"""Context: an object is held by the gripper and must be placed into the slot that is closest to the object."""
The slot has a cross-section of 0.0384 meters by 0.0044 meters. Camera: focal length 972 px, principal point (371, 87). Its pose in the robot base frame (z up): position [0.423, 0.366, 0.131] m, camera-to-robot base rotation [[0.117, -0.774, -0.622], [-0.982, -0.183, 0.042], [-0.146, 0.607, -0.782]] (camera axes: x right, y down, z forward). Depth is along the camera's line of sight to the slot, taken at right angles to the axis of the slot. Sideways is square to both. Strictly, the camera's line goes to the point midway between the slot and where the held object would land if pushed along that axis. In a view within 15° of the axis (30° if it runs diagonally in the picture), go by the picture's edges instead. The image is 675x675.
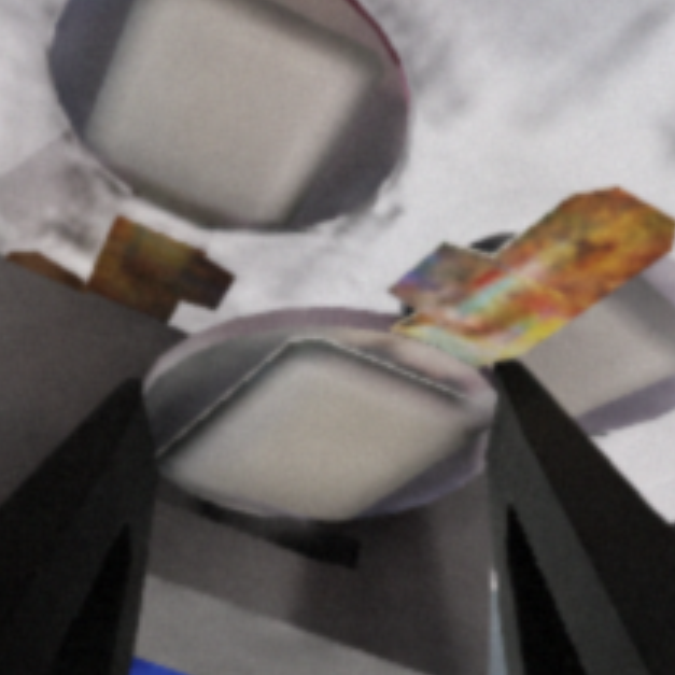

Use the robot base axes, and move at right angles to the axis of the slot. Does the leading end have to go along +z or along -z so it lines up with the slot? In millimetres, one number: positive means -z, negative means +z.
0

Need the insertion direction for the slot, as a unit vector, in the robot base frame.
[-0.94, 0.35, 0.00]
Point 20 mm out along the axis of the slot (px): (288, 436)
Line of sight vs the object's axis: 36 deg
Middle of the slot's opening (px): (224, 507)
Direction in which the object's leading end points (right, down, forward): [-0.58, 0.60, 0.55]

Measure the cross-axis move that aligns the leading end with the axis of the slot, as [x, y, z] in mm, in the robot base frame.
[-0.1, -0.1, 0.1]
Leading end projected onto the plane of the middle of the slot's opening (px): (223, 505)

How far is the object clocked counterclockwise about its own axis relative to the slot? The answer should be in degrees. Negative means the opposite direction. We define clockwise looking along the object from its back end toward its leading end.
+9

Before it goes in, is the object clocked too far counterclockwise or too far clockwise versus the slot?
counterclockwise

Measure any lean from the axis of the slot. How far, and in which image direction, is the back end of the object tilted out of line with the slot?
7° to the right

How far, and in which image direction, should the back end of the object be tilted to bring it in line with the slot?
7° to the left
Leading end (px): (230, 498)
